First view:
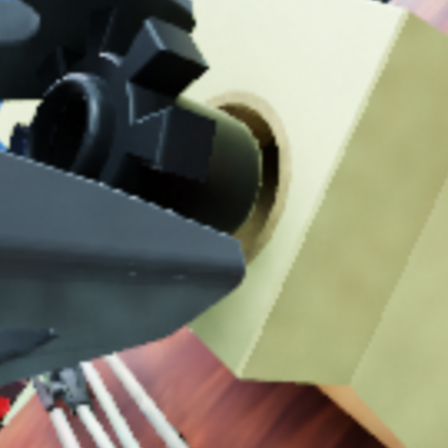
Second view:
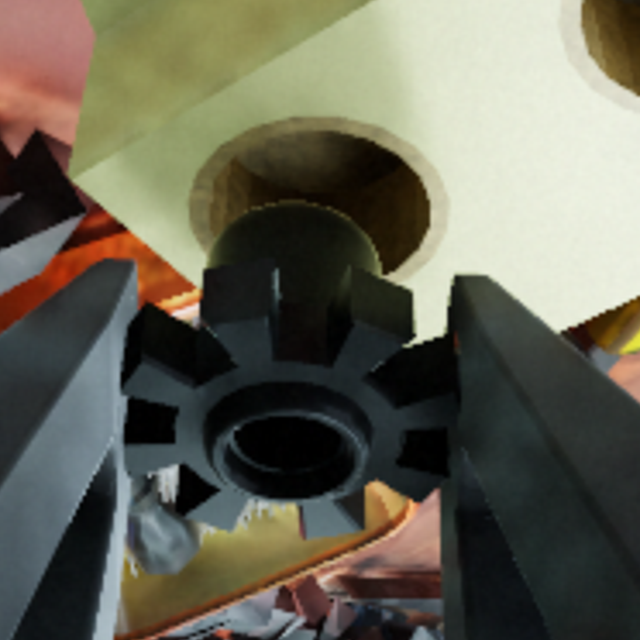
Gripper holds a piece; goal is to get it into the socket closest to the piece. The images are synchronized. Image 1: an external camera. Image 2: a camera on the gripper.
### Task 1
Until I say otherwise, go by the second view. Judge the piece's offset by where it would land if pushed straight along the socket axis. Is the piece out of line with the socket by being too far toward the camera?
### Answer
No

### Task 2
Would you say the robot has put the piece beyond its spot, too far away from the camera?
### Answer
Yes

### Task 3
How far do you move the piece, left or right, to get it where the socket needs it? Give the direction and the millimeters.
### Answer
1.9 mm right

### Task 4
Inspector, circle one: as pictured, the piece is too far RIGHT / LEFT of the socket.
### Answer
Left
